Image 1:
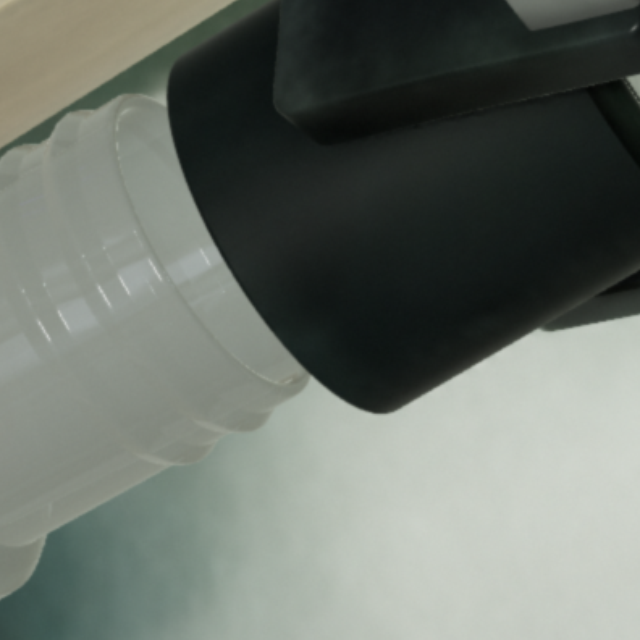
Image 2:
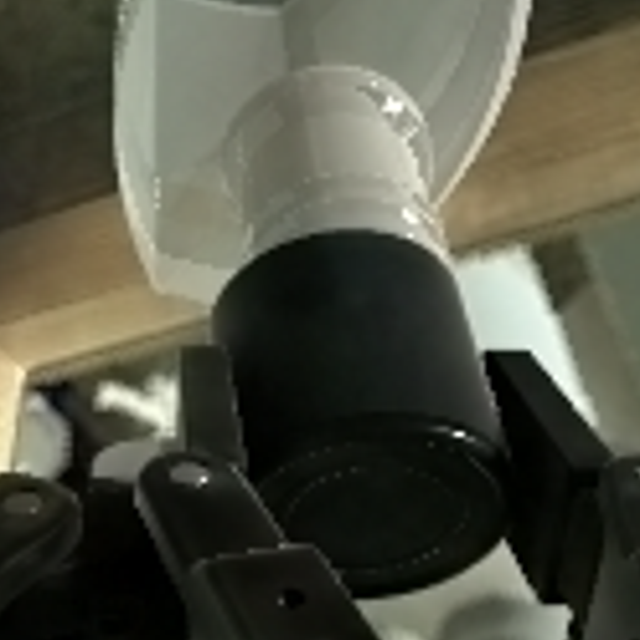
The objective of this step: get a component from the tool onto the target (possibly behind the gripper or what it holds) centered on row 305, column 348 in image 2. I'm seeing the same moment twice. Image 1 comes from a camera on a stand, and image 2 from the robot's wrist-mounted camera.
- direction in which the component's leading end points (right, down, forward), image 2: [-0.01, -0.69, 0.72]
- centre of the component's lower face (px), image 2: [334, 325]
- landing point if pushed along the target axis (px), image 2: [330, 300]
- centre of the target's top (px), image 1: [216, 241]
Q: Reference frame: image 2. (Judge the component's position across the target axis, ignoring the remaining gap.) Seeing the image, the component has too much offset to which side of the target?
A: The left
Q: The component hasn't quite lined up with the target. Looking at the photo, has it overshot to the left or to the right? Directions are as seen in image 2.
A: It has overshot to the left.
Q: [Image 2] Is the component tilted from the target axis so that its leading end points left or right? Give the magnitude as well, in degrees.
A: 0°
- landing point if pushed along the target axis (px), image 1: [237, 264]
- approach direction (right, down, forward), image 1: [-0.85, 0.47, 0.25]
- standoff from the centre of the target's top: 6.3 mm
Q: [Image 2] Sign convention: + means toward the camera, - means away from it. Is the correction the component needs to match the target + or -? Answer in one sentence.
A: The correction is -.
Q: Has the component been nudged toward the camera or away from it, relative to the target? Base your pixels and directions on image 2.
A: Toward it
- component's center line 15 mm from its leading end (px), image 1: [414, 161]
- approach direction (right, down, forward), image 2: [-0.01, -0.70, 0.71]
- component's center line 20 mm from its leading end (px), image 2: [350, 414]
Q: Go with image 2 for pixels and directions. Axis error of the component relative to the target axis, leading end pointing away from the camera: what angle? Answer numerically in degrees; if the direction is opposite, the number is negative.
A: 0
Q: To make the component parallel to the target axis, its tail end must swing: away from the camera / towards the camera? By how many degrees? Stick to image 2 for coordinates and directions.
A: 0°
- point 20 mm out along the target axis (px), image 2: [364, 390]
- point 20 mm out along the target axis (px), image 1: [383, 143]
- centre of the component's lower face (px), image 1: [289, 234]
